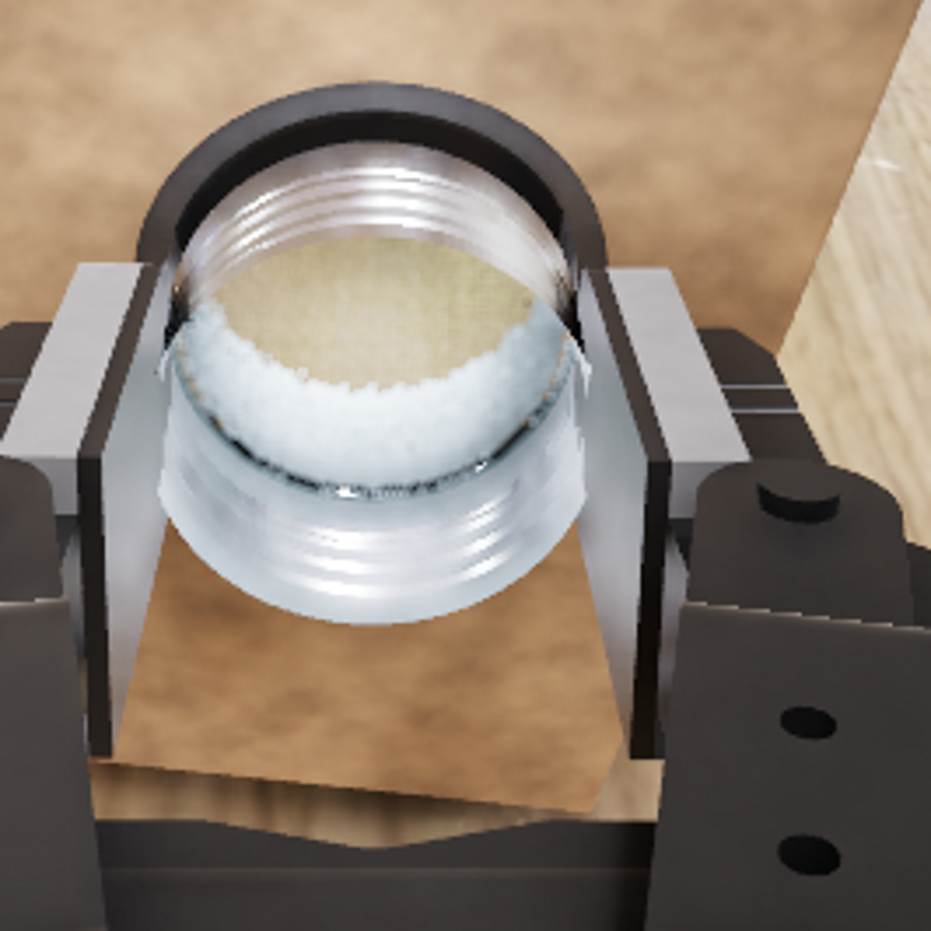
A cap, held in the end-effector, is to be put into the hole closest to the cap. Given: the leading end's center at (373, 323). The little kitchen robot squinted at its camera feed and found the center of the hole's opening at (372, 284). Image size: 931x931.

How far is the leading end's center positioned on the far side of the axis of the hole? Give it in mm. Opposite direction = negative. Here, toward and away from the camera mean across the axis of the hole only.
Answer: 0.1
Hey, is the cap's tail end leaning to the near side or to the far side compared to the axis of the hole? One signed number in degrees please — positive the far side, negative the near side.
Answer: -9.4
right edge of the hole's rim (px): (577, 275)
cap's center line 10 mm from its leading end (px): (373, 383)
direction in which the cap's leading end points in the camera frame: [-0.02, -0.41, 0.91]
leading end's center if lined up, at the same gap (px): (373, 323)
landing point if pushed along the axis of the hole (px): (371, 285)
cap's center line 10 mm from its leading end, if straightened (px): (376, 399)
